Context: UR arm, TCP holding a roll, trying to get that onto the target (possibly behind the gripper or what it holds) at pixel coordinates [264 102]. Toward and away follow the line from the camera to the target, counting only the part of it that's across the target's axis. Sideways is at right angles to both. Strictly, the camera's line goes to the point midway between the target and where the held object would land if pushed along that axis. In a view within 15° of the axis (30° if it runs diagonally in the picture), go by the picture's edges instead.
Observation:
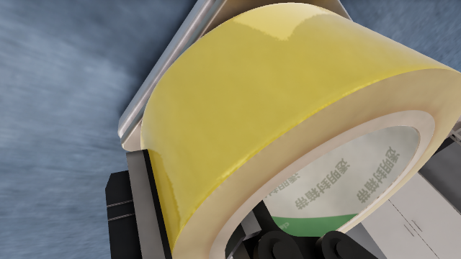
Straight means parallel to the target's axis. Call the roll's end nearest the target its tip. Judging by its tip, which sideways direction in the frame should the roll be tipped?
Right

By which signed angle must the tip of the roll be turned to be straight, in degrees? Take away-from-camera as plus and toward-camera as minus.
-3°

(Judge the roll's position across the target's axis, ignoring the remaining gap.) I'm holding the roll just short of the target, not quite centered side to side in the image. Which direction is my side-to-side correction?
Rightward.
